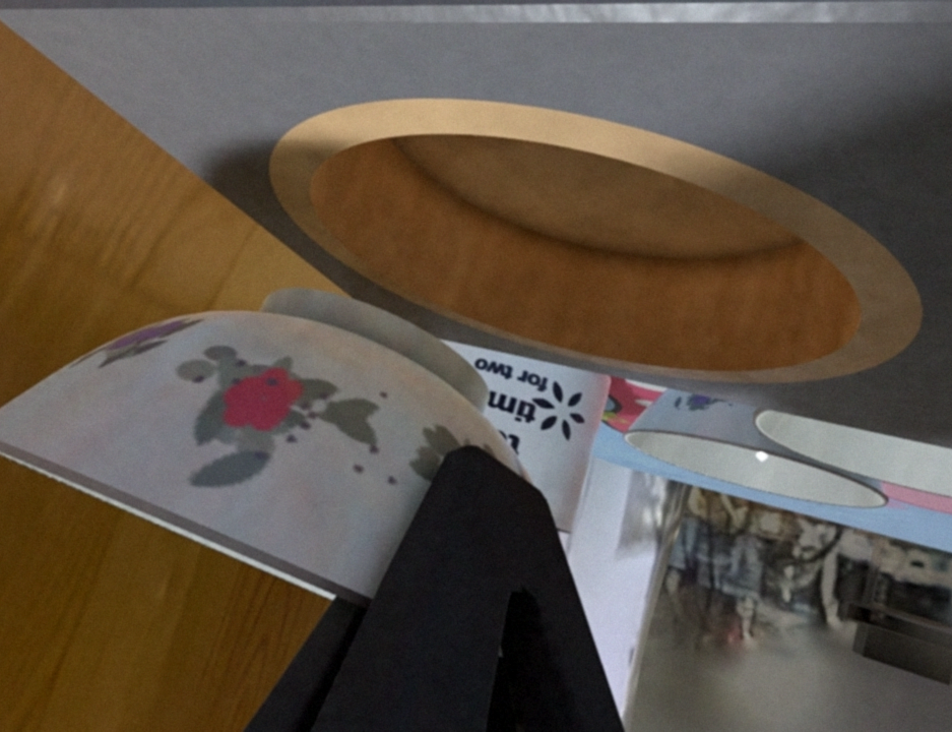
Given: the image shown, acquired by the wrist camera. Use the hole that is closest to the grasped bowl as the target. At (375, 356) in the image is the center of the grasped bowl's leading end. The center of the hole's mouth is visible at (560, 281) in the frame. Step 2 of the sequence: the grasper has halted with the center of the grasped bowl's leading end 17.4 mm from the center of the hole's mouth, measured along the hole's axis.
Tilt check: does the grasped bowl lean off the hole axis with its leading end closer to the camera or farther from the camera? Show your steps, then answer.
If it were straight, the grasped bowl would be seen about 81° from end-on
It's seen about 71° from end-on
Its rear end leans 81 - 71 = 10° closer to the camera, so its leading end points farther from the camera
Answer: farther
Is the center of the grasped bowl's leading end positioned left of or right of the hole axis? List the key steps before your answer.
Leading end at (375, 356), hole at (560, 281)
Gap along the axis ≈ 17.4 mm
Pushed straight in, it lands at (407, 259)
Its miss has a component of 151.5 px left
Scale that way ≈ 6.29 px/mm
Offset = 151.5 / 6.29 = 24.1 mm
Answer: left
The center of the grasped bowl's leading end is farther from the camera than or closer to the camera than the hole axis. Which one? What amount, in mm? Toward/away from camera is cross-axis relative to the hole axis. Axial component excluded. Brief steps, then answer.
Leading end at (375, 356), hole at (560, 281)
Gap along the axis ≈ 17.4 mm
Pushed straight in, it lands at (407, 259)
Its miss has a component of 24.6 px farther from the camera
Scale that way ≈ 1.98 px/mm
Offset = 24.6 / 1.98 = 12.4 mm
Answer: farther, 12.4 mm
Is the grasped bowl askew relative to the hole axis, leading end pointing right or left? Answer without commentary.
right
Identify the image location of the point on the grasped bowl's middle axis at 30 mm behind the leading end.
(296, 528)
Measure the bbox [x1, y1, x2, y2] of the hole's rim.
[310, 134, 859, 370]
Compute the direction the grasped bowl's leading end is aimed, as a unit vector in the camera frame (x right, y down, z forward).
[0.37, -0.87, 0.33]
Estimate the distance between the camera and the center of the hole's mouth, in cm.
11.2 cm
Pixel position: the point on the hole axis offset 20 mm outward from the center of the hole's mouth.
(523, 407)
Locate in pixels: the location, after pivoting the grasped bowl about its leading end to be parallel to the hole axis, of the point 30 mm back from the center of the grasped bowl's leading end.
(315, 535)
